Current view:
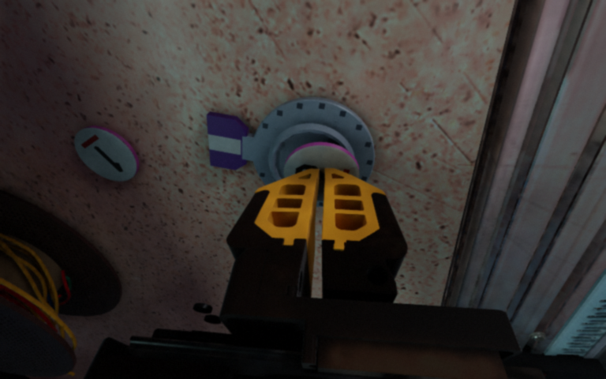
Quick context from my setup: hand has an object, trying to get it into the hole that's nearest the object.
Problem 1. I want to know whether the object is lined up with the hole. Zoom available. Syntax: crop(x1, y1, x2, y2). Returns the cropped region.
crop(230, 70, 440, 280)
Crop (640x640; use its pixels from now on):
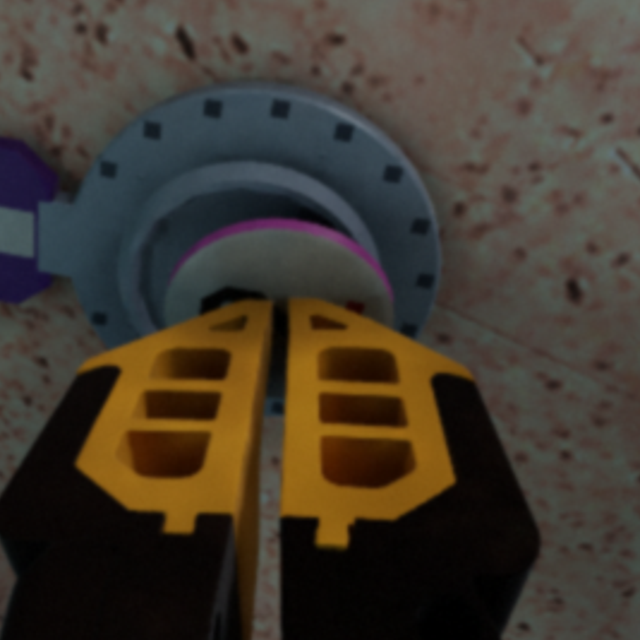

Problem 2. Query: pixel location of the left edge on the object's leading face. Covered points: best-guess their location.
(166, 295)

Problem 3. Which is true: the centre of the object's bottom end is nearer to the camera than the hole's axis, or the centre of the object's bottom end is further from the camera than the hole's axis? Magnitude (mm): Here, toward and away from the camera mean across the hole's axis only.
Nearer, 2.8 mm

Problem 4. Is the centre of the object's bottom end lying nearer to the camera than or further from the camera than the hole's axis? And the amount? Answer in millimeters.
Nearer, 2.8 mm

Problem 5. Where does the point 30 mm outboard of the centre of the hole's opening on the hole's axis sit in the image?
(227, 398)

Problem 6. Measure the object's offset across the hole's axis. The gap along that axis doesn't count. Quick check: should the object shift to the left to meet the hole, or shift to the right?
It should shift to the left.

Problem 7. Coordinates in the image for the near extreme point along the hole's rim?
(260, 192)

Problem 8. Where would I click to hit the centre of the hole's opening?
(245, 297)

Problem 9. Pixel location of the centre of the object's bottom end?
(278, 309)

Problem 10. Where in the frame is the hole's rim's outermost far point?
(233, 385)

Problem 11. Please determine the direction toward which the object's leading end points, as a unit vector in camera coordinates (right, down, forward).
[0.10, -0.72, 0.69]

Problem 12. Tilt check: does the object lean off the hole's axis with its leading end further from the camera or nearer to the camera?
Nearer

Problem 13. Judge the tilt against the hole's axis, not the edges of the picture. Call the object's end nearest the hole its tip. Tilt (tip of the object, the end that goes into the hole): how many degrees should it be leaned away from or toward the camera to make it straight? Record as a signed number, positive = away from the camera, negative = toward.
9°

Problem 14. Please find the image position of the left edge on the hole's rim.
(133, 280)

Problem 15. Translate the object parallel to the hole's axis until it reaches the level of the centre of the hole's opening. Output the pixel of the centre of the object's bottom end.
(281, 289)

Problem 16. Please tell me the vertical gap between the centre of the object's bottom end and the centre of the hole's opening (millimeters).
6.8 mm
